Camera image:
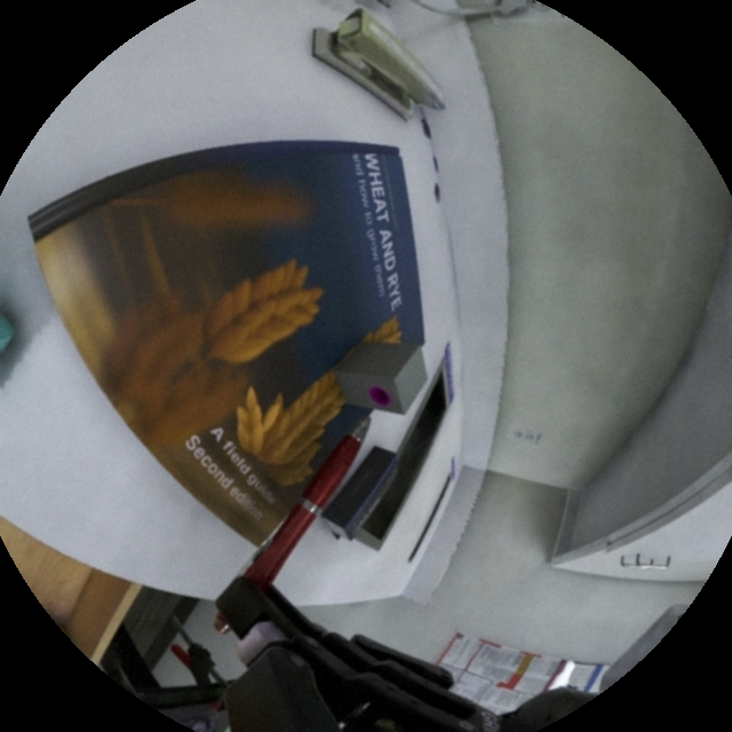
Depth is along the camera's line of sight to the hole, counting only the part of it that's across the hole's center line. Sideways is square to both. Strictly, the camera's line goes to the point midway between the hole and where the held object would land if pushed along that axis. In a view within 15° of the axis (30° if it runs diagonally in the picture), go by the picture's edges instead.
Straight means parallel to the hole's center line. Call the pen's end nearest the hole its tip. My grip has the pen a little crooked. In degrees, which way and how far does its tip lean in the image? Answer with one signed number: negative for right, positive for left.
5°

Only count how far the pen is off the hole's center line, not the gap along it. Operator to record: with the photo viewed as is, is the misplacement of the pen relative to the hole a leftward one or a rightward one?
Rightward

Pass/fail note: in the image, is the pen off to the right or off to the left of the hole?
Off to the right

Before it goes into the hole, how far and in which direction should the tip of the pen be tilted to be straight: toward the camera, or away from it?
8° away from the camera
